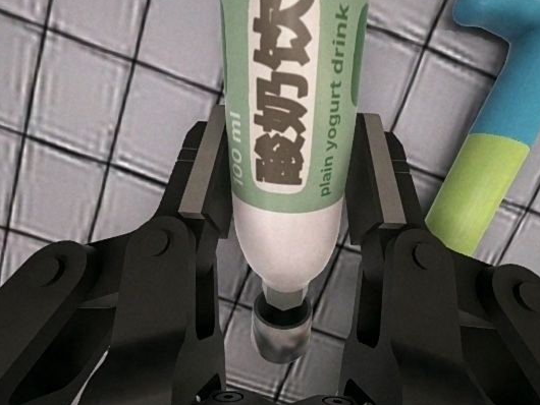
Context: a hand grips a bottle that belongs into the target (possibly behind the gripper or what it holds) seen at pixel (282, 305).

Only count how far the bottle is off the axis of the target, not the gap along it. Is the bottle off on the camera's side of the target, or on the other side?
the other side
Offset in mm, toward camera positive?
-6 mm
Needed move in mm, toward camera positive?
6 mm
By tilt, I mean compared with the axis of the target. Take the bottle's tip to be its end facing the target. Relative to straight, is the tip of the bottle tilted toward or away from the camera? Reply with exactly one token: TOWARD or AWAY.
AWAY
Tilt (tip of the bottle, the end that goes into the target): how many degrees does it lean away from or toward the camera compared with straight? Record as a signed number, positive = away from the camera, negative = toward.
17°
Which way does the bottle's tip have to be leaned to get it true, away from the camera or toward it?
Toward
